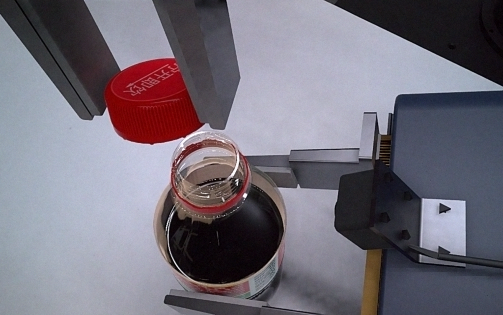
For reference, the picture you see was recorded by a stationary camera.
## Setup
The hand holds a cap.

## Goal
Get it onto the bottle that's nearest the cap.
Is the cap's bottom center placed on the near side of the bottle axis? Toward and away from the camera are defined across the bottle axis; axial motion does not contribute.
yes

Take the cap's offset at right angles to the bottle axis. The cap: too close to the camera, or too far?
Too close

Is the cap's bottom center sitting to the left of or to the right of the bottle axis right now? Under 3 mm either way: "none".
left

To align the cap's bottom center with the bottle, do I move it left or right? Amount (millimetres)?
right, 9.6 mm

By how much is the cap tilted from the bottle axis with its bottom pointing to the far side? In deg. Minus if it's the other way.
-24

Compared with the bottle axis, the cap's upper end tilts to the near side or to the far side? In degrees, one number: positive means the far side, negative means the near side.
24

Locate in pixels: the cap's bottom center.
(163, 116)

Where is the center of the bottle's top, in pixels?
(206, 159)

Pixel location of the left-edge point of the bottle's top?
(172, 168)

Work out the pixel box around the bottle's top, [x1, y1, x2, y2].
[172, 130, 240, 189]

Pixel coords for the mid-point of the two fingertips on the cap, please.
(159, 97)

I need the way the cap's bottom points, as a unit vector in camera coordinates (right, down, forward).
[0.09, 0.80, 0.60]

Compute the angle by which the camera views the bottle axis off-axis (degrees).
29°

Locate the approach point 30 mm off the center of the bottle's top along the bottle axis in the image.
(195, 113)

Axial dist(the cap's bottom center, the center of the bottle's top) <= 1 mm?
no

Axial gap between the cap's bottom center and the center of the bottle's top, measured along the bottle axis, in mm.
35.5 mm

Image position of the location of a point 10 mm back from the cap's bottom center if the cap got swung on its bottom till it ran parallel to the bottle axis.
(156, 96)

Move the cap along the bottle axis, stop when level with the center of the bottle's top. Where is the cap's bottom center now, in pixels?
(181, 170)
